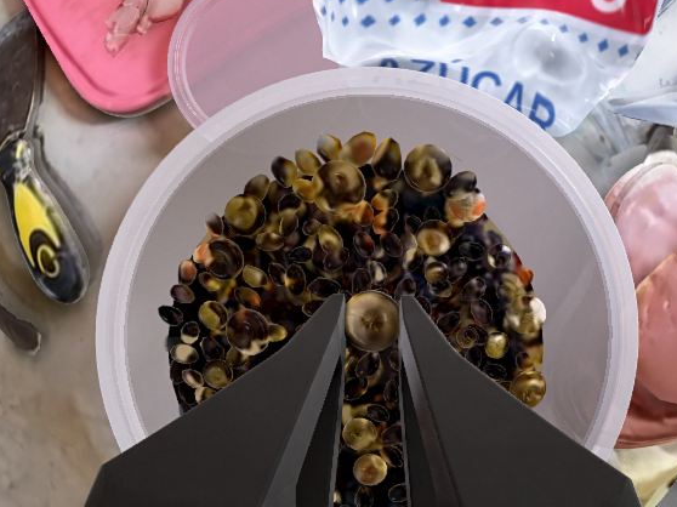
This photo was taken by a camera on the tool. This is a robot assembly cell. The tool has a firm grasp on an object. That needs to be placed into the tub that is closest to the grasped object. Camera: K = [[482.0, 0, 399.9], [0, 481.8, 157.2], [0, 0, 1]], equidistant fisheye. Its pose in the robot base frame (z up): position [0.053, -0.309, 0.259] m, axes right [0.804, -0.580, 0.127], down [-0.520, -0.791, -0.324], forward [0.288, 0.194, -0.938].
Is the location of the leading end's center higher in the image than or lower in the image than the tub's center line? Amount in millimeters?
higher, 6.8 mm
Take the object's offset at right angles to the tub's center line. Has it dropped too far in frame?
No
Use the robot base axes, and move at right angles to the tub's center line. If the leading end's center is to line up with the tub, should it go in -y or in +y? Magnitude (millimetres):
-y, 8.6 mm
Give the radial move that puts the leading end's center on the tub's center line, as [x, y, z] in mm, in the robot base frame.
[0.4, -8.6, 0.0]
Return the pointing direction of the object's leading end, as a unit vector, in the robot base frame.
[-0.22, -0.15, -0.96]
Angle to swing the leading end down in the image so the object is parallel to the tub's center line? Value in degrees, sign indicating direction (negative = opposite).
-14
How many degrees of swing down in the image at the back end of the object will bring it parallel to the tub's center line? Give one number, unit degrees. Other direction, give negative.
+14
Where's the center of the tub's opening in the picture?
(378, 343)
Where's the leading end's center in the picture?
(369, 324)
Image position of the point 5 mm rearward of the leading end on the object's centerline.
(373, 319)
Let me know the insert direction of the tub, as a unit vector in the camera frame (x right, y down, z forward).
[-0.13, 0.32, 0.94]
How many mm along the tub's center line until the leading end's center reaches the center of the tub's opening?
Can't tell exactly from nearly end-on: roughly 33 to 50 mm. A look from the side would settle it.
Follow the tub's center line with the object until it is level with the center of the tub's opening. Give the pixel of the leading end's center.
(362, 322)
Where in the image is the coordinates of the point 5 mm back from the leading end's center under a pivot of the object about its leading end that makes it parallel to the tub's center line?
(371, 324)
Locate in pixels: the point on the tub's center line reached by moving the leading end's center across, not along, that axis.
(391, 350)
